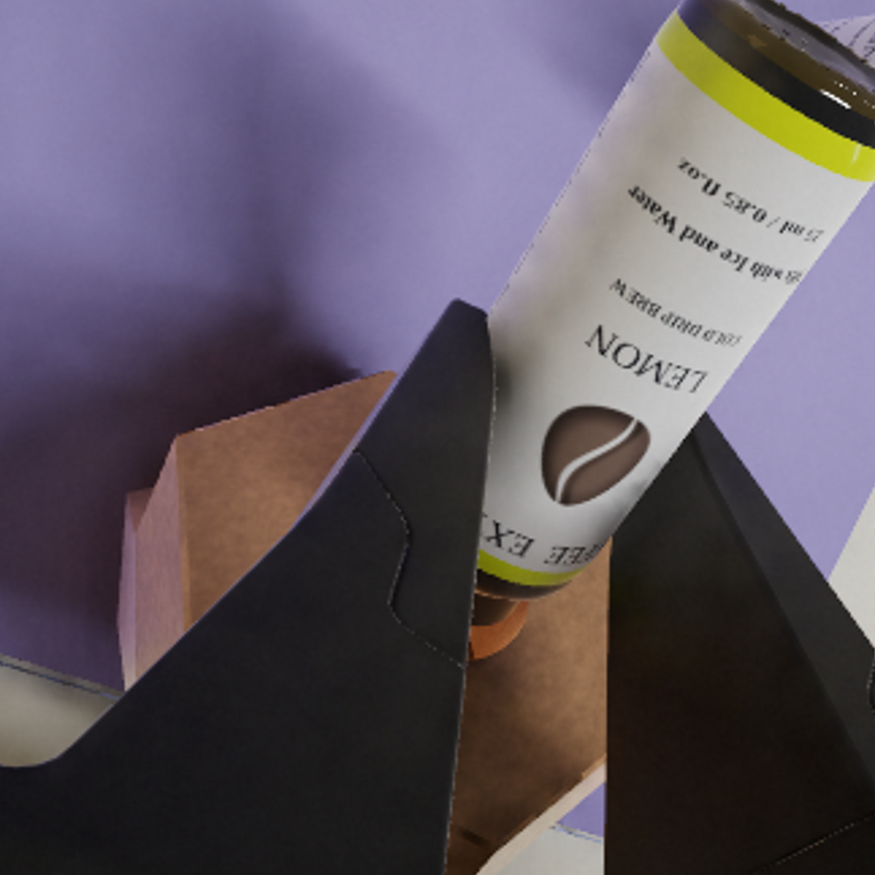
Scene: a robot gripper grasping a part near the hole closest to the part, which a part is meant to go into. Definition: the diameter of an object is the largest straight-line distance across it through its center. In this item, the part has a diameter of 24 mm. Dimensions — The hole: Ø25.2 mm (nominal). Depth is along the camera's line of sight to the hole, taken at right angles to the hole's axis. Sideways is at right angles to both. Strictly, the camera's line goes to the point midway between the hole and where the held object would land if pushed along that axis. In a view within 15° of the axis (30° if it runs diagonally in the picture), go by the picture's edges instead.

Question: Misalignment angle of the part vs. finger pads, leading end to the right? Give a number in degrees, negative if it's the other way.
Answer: 1
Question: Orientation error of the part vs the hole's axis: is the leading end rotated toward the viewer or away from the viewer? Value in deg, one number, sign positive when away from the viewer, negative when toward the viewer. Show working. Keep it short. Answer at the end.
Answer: If it were straight, the part would be seen about 44° from end-on
It's seen about 52° from end-on
Its back end leans 52 - 44 = 8° away from the viewer, so its leading end points toward the viewer
Final answer: -8
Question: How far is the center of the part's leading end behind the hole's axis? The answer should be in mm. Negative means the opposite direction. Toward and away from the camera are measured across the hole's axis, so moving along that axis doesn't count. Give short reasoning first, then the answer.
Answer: Leading end at (454,570), hole at (434,568)
Gap along the axis ≈ 5.9 mm
Pushed straight in, it lands at (434,600)
Its miss has a component of 26.5 px toward the viewer
Scale that way ≈ 6.37 px/mm
Offset = 26.5 / 6.37 = 4.2 mm
Final answer: -4.2
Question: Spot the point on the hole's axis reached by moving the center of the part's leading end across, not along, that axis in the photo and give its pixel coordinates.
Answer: (454,538)
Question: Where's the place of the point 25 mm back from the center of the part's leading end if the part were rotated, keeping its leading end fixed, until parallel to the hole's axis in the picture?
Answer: (551,423)
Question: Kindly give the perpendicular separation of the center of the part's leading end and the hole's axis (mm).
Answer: 4.7
